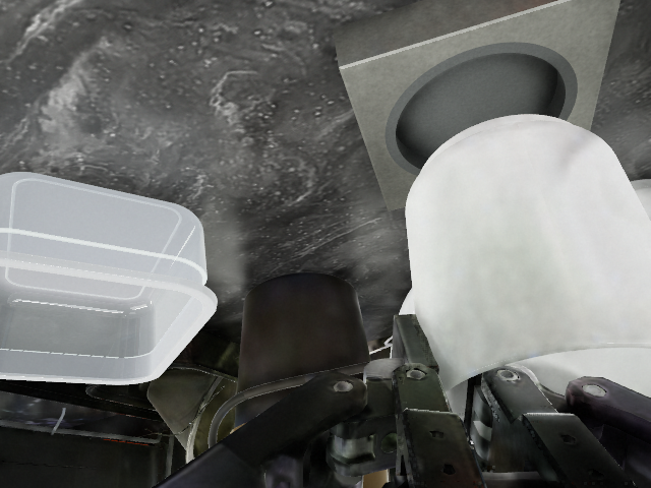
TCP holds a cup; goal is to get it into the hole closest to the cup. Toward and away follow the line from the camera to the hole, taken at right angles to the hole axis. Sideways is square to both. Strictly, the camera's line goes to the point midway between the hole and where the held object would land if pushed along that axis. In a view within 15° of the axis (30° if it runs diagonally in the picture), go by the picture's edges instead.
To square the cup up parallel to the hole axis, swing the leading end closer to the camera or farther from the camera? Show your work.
If it were straight, the cup would be seen about 57° from end-on
It's seen about 48° from end-on
Its back end leans 57 - 48 = 9° closer to the camera, so its leading end points farther from the camera
Final answer: closer

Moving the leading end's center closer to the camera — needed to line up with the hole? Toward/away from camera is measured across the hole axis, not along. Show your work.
Leading end at (501, 181), hole at (478, 122)
Gap along the axis ≈ 46.1 mm
Pushed straight in, it lands at (473, 98)
Its miss has a component of 24.2 px closer to the camera
Scale that way ≈ 1.48 px/mm
Offset = 24.2 / 1.48 = 16.4 mm
Final answer: no

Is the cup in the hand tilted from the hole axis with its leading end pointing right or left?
right

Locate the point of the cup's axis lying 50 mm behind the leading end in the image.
(532, 289)

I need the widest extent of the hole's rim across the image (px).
178 px

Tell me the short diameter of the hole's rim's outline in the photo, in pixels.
108 px

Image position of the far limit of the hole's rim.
(493, 167)

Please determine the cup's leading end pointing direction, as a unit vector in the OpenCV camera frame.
[0.01, -0.79, 0.62]

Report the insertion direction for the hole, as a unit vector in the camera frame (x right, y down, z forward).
[-0.09, -0.85, 0.51]

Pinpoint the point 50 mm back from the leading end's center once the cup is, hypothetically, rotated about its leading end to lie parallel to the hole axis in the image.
(541, 298)
